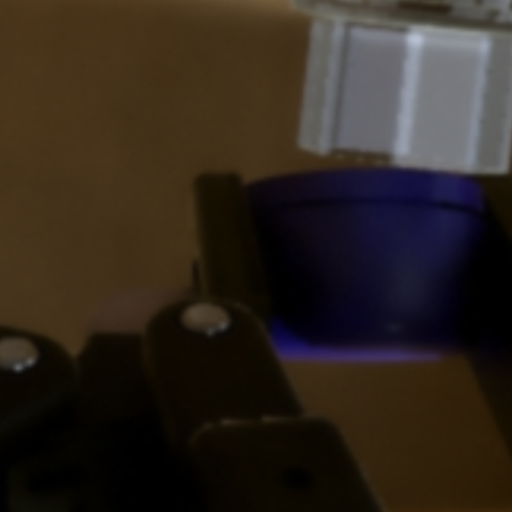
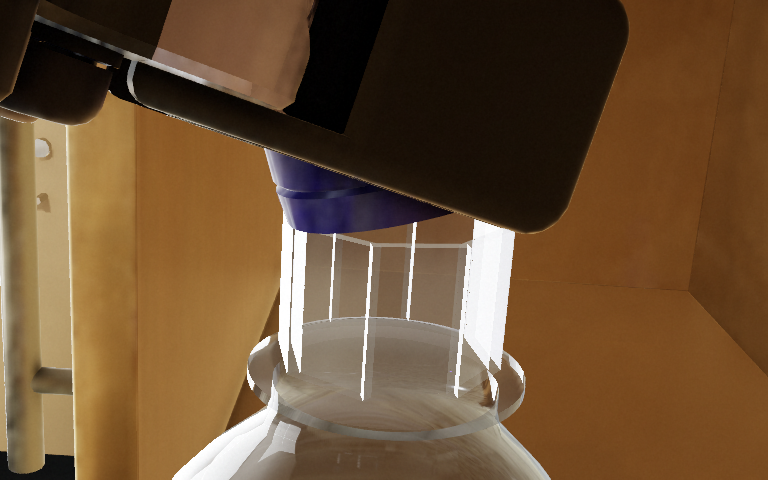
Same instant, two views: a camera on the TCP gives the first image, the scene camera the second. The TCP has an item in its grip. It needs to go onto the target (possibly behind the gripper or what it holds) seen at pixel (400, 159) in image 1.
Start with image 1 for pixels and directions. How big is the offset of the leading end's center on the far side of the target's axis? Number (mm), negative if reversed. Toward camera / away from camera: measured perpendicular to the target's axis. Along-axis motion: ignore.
0.5

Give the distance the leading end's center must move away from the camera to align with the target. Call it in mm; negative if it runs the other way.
-0.5

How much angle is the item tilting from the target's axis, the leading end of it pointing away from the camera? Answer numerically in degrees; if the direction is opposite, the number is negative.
16

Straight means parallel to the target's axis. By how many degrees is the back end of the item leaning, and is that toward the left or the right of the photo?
9°, toward the right.

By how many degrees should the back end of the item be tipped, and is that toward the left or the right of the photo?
9°, toward the left.
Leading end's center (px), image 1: (355, 193)
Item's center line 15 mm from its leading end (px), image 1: (360, 313)
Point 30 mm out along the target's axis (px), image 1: (371, 395)
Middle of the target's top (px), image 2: (397, 216)
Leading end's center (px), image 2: (429, 181)
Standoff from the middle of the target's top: 5.0 mm
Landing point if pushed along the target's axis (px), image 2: (425, 227)
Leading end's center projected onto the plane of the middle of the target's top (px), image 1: (360, 154)

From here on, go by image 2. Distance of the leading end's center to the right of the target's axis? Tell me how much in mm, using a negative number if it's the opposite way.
3.1
